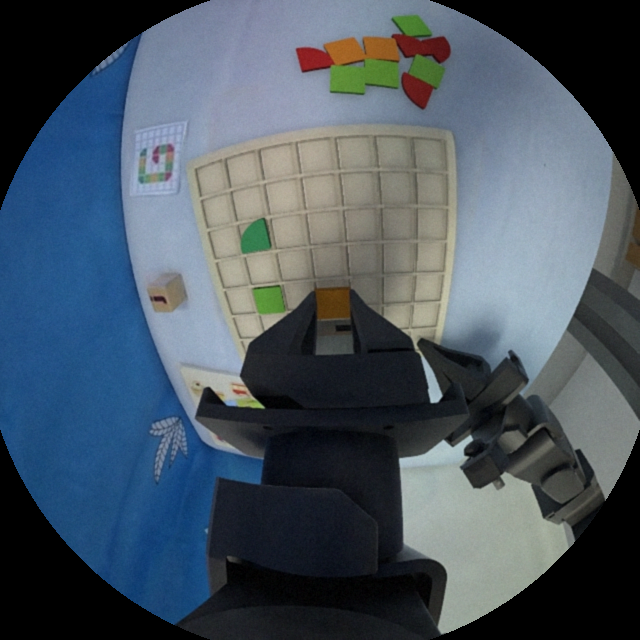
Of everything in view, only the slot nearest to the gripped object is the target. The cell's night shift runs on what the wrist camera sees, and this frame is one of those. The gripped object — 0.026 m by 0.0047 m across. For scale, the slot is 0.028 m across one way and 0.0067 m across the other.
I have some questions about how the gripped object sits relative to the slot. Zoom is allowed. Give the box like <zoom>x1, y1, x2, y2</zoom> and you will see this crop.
<zoom>280, 240, 410, 370</zoom>
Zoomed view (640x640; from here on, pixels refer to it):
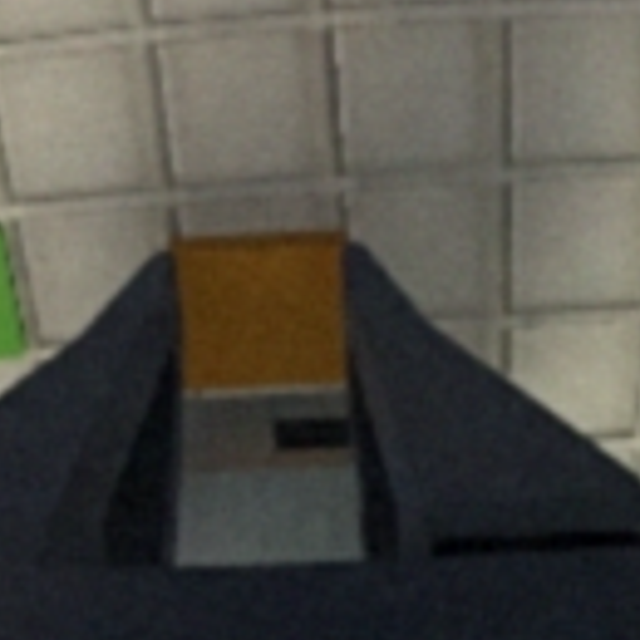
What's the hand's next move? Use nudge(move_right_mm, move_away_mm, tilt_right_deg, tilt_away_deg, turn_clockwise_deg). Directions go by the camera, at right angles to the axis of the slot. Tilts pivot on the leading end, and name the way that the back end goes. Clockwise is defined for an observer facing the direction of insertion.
nudge(13.4, -5.0, -1, -1, 1)
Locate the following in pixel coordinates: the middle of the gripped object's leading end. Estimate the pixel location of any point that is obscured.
(269, 377)
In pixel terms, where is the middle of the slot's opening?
(359, 431)
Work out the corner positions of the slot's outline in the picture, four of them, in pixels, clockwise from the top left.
(270, 420), (446, 411), (450, 442), (269, 451)
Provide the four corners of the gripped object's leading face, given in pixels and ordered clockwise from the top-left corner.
(186, 371), (352, 362), (354, 383), (184, 392)
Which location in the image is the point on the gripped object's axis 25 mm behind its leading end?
(257, 247)
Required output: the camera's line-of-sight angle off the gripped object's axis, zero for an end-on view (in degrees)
46.8°
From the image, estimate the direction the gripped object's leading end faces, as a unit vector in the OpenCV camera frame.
[0.11, 0.72, 0.69]
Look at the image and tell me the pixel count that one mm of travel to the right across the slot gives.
6.4
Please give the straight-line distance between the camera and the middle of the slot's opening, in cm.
17.9 cm
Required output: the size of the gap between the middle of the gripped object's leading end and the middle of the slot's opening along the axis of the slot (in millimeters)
8.2 mm
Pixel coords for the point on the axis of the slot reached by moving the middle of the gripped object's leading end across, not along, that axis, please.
(358, 394)
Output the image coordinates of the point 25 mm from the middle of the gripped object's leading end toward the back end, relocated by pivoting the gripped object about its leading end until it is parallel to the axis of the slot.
(255, 248)
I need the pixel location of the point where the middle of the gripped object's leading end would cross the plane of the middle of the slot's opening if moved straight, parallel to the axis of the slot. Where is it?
(273, 414)
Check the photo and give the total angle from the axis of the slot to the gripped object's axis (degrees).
0.9°
